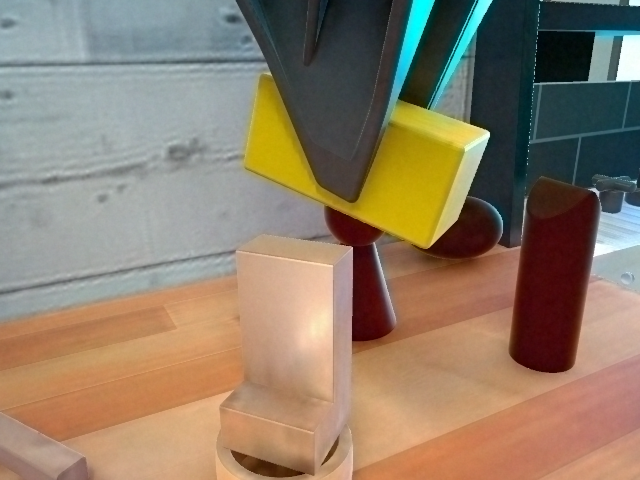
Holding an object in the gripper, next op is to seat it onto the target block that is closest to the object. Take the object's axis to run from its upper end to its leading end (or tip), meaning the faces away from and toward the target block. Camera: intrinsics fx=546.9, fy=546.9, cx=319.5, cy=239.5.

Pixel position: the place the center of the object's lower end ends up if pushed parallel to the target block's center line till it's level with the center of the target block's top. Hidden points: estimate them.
[349, 232]
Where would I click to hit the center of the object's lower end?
[350, 195]
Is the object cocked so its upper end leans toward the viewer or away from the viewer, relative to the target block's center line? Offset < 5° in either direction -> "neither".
Toward
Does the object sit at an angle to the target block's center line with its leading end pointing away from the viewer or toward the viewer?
Away
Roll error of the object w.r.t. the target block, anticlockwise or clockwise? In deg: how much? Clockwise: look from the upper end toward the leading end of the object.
6° clockwise
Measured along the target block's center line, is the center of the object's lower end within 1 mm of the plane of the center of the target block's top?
No
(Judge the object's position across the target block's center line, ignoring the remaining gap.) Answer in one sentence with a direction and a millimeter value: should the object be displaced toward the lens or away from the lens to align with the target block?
It should be displaced 13.6 mm toward the lens.
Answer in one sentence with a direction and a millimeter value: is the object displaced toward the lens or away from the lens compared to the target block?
It is displaced 13.6 mm away from the lens.
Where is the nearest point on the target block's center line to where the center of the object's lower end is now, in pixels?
[292, 208]
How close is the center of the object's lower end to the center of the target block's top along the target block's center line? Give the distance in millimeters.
11.5 mm
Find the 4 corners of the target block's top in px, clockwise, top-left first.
[233, 250], [259, 233], [353, 245], [333, 265]
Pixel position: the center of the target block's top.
[293, 248]
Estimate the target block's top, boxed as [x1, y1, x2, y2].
[233, 233, 353, 265]
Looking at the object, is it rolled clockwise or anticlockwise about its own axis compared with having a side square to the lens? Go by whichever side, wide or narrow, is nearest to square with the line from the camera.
Clockwise
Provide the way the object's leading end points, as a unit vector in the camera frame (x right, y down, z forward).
[-0.23, 0.87, 0.44]
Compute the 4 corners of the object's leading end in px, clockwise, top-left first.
[240, 168], [292, 152], [457, 221], [426, 252]
